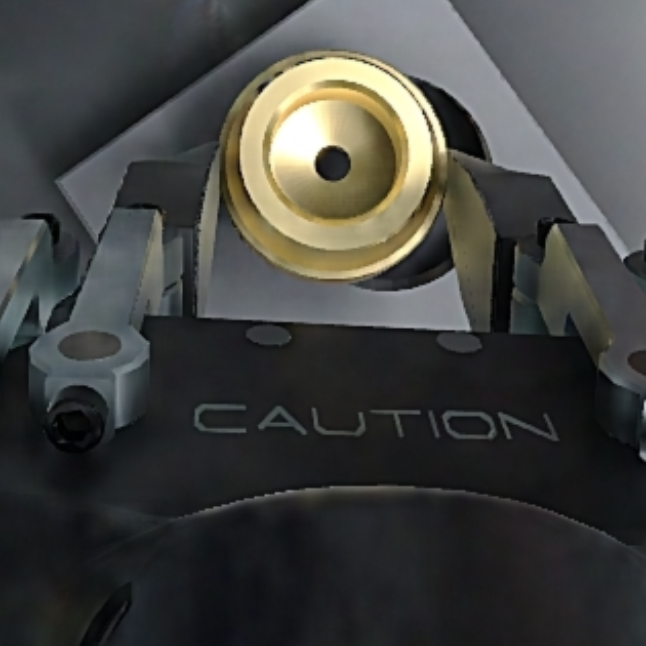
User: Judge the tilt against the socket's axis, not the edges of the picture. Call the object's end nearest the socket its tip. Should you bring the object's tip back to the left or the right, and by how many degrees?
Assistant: The right, 4°
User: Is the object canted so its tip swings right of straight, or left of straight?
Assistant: Left
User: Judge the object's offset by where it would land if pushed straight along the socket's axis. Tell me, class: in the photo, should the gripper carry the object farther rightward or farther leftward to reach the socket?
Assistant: It should carry it farther rightward.
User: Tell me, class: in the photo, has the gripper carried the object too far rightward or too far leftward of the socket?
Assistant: It has carried it too far leftward.
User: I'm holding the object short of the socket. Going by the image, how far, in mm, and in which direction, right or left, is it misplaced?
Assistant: 10.3 mm, left
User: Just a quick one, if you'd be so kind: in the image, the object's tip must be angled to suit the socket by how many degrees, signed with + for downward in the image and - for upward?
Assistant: -11°
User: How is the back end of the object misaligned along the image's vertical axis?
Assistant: Tilted up
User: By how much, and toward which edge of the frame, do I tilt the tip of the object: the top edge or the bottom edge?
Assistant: 11° toward the top edge
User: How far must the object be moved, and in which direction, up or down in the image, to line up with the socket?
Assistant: 2.0 mm down
